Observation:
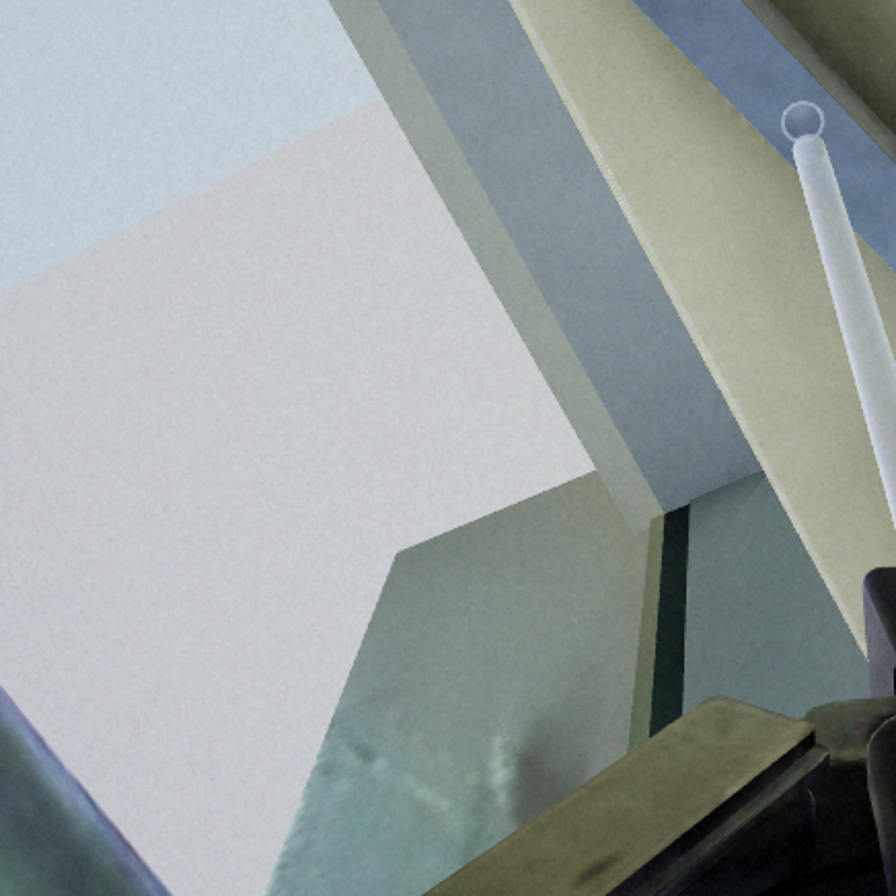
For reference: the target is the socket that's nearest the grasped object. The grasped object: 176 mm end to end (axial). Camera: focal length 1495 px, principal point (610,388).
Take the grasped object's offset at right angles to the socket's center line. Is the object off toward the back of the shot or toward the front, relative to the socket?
Toward the back
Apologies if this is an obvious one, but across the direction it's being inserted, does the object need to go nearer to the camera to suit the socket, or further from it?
nearer
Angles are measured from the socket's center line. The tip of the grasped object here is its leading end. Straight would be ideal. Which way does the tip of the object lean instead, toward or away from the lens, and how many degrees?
Toward the lens, 6.2°
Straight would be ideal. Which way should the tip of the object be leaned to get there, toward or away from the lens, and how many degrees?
Away from the lens, 6.2°
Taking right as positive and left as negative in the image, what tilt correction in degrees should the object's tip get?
2.6°
